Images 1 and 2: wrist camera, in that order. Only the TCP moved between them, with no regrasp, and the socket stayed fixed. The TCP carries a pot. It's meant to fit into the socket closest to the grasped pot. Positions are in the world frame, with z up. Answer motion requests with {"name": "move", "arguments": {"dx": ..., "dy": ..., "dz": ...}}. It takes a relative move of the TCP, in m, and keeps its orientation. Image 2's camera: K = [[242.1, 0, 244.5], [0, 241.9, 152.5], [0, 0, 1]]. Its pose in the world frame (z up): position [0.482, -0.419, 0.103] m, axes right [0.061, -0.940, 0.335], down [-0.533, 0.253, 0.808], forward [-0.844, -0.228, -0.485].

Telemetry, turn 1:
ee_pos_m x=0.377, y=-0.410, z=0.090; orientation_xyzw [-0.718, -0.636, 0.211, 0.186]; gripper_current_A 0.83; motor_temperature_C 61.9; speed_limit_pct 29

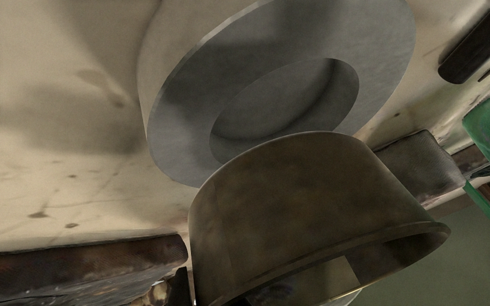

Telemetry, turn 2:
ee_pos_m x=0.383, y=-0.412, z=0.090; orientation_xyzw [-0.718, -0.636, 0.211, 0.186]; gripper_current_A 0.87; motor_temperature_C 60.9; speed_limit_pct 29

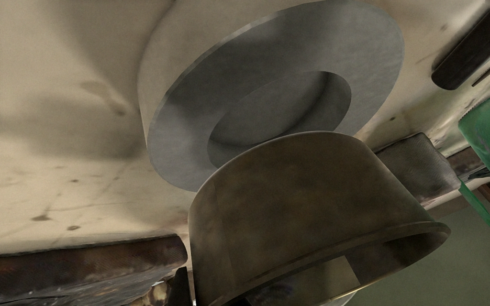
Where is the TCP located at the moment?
x=0.383, y=-0.412, z=0.090
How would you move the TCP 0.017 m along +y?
{"name": "move", "arguments": {"dx": 0.000, "dy": 0.017, "dz": 0.000}}
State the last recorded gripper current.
0.87 A
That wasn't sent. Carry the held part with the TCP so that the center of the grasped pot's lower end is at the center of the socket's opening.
{"name": "move", "arguments": {"dx": -0.006, "dy": -0.017, "dz": -0.035}}
